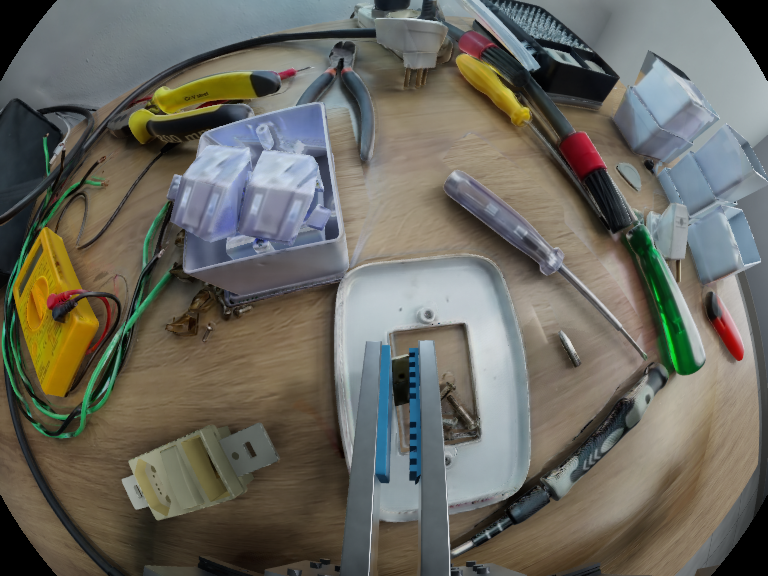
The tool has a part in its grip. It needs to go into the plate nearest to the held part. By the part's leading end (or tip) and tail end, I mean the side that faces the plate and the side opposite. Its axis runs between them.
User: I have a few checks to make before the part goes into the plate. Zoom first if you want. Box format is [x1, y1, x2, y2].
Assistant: [230, 130, 660, 560]
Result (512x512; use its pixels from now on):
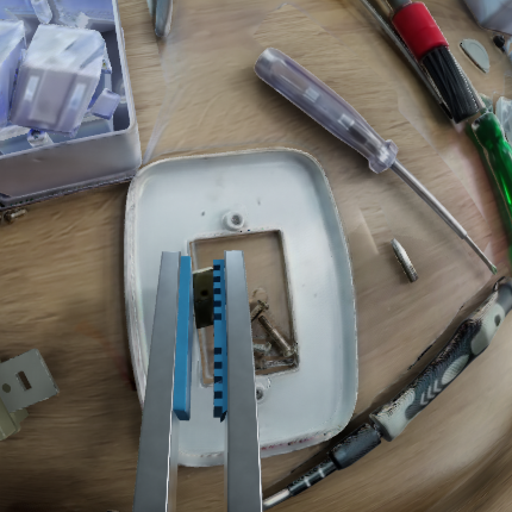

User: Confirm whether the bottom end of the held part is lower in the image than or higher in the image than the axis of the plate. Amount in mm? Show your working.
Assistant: Leading end at [203, 296], plate at [248, 307]
Gap along the axis ≈ 9.1 mm
Pushed straight in, it lands at [201, 296]
Its miss has a component of 12.1 px up in the image
Scale that way ≈ 2.56 px/mm
Offset = 12.1 / 2.56 = 4.7 mm
Answer: 4.7 mm higher

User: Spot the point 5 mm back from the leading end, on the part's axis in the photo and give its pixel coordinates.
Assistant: [204, 298]

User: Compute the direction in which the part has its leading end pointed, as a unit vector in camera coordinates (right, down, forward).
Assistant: [-0.01, 0.14, 0.99]

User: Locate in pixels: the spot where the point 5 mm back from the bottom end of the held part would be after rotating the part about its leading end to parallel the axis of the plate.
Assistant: [204, 296]
